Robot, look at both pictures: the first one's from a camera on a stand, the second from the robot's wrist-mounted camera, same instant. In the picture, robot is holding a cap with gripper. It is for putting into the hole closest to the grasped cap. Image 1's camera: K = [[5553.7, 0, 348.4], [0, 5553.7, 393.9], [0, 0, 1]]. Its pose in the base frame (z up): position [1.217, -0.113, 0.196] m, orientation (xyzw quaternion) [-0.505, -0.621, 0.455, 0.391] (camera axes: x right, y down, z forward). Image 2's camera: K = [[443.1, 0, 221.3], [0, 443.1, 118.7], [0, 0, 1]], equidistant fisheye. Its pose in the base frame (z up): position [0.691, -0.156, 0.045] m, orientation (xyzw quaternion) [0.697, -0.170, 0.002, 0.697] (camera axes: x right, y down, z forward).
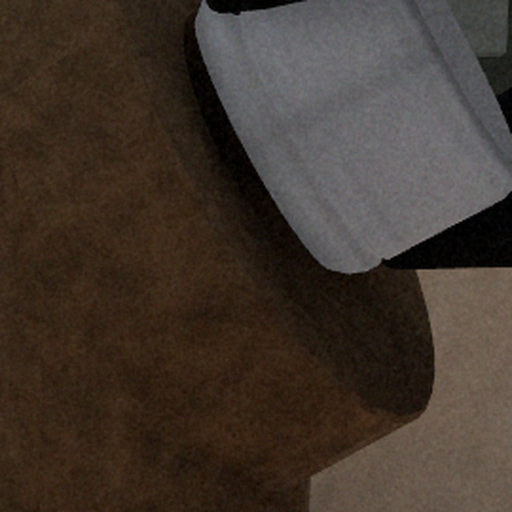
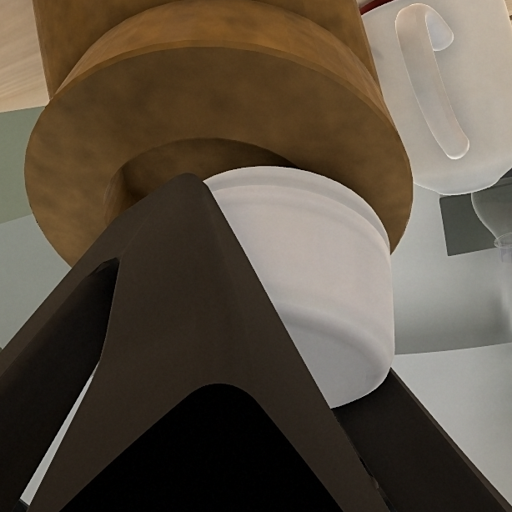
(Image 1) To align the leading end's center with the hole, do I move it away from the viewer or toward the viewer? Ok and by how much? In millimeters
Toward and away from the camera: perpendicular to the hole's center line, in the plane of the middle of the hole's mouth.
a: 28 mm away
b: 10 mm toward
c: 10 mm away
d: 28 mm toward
c
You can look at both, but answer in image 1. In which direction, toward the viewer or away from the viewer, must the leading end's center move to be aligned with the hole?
away
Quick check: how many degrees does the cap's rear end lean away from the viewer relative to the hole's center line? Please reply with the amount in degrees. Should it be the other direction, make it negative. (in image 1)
8
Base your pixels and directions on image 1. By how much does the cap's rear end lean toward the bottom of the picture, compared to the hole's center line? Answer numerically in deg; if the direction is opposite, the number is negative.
1
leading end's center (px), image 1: [264, 143]
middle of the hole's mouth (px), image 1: [277, 156]
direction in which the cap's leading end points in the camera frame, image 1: [-0.87, 0.46, 0.15]
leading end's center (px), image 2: [278, 240]
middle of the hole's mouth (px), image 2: [213, 228]
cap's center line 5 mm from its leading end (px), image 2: [274, 267]
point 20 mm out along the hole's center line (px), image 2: [201, 345]
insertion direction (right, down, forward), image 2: [0.06, -0.56, 0.83]
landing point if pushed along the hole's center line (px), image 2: [278, 228]
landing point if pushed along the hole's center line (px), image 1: [245, 154]
